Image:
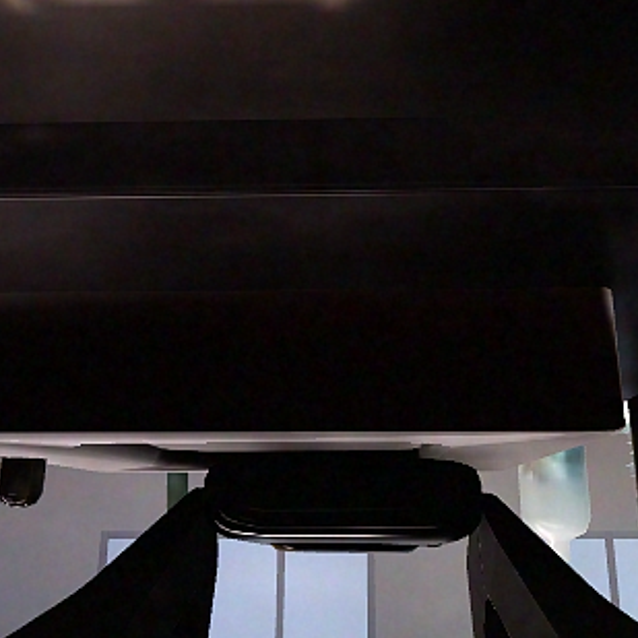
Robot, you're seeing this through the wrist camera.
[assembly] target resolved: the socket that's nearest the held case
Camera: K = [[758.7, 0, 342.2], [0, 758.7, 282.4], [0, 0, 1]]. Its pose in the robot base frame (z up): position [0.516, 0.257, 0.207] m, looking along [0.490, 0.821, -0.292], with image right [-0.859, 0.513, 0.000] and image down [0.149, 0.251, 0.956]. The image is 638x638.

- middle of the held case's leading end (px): (345, 474)
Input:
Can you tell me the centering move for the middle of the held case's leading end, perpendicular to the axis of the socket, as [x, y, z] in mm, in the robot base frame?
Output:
[5.0, -11.4, 0.0]
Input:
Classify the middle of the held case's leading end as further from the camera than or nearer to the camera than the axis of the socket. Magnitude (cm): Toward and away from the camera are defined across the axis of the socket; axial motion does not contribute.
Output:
Unclear from this view: probably between 0.60 cm nearer and 1.00 cm further. A closer look or another angle would help.
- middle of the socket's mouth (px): (277, 458)
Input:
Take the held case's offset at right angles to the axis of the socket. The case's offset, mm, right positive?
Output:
10.4 mm
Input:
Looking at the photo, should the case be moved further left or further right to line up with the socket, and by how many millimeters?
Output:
Further left, 10.4 mm
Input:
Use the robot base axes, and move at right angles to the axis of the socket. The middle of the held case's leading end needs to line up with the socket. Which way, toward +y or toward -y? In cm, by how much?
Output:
1.14 cm -y
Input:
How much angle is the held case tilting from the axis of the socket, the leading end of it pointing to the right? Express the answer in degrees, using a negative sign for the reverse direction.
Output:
1
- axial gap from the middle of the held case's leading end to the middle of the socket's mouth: 0.20 cm
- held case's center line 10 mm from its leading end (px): (344, 541)
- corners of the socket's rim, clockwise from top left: (50, 443), (457, 442), (425, 468), (163, 468)
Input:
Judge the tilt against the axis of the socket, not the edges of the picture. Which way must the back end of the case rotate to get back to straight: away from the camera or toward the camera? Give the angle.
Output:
Away from the camera, 3°
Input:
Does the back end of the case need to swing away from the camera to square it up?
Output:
Yes
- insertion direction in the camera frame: [0.00, -0.96, 0.29]
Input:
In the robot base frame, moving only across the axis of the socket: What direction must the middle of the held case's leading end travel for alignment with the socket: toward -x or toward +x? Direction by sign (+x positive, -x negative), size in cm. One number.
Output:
0.50
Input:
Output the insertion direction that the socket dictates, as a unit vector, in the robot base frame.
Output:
[0.00, 0.00, -1.00]
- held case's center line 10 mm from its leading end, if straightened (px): (345, 541)
